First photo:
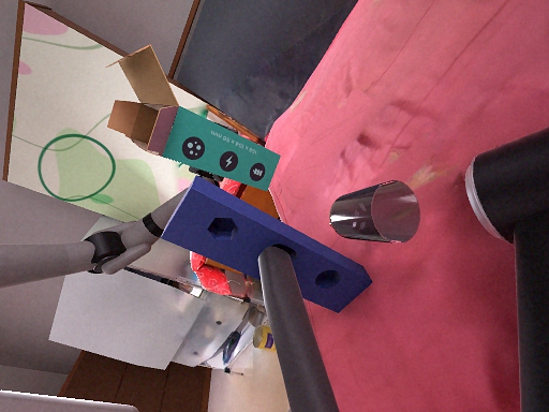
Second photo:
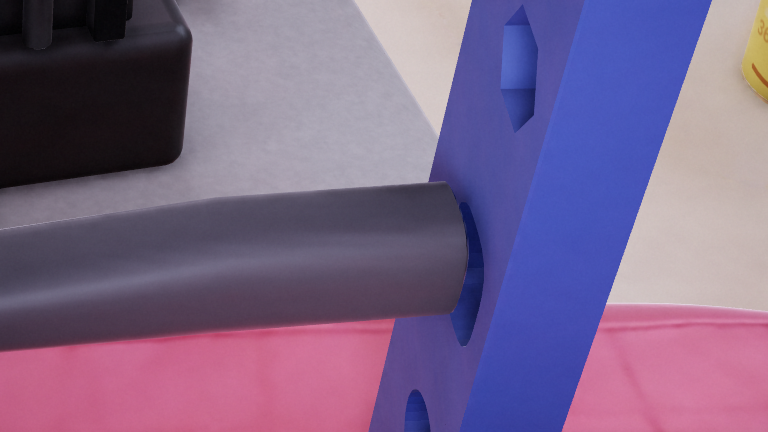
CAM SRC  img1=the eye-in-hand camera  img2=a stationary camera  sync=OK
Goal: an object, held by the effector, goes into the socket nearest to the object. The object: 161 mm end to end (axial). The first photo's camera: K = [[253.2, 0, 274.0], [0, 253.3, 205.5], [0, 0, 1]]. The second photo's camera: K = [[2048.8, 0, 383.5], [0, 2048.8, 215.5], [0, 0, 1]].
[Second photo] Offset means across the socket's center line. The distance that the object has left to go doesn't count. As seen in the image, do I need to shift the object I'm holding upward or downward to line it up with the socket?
downward

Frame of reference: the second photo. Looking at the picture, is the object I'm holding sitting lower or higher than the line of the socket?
higher

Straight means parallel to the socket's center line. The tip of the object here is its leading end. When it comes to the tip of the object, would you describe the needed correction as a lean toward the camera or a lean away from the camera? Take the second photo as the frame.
Toward

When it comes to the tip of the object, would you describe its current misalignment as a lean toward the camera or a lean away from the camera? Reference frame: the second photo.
Away

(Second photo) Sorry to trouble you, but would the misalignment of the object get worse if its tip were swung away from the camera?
Yes

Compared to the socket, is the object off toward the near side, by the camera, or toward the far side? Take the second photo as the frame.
Toward the near side, 3.7 mm.

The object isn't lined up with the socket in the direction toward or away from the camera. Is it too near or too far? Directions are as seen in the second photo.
Too near

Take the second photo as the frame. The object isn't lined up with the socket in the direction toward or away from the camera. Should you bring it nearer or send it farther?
Farther

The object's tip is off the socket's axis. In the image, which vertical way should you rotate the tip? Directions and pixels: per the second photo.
Down

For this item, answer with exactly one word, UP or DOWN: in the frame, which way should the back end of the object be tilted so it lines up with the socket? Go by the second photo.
UP

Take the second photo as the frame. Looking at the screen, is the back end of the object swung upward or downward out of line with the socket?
downward
